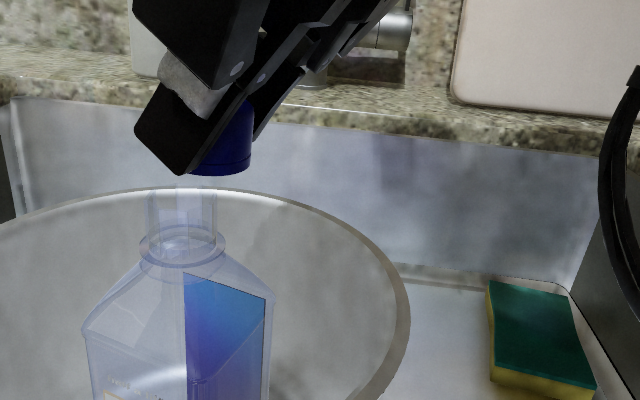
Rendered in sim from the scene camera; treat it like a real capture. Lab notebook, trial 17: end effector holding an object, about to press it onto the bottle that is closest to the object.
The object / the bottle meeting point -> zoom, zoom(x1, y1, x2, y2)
zoom(60, 60, 280, 280)
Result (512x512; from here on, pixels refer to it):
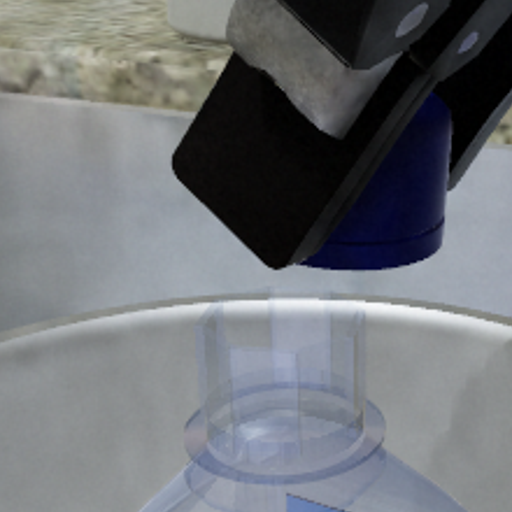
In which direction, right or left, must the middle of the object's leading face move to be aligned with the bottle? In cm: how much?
left, 0.91 cm
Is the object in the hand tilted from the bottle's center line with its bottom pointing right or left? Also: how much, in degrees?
left, 3.5°
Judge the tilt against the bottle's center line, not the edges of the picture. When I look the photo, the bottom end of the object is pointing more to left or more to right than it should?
left
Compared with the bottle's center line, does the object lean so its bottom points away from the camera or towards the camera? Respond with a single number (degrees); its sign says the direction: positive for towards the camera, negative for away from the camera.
-1.3
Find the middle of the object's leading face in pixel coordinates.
[340, 229]
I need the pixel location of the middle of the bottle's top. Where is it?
[282, 317]
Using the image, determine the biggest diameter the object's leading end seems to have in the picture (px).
209 px
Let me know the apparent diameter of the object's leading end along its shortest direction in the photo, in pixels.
76 px
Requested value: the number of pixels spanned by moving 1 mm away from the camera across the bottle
2.7
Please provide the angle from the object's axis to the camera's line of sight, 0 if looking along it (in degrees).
68.4°
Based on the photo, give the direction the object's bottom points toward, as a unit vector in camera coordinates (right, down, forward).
[-0.15, 0.89, 0.42]
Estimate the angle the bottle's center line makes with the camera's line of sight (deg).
65.4°
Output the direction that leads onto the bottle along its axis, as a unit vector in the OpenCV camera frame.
[-0.09, 0.91, 0.42]
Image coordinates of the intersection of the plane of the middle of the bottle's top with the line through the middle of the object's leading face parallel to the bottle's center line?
[341, 313]
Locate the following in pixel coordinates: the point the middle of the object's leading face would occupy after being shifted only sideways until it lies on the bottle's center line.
[279, 231]
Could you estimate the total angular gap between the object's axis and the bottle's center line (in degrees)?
3.7°
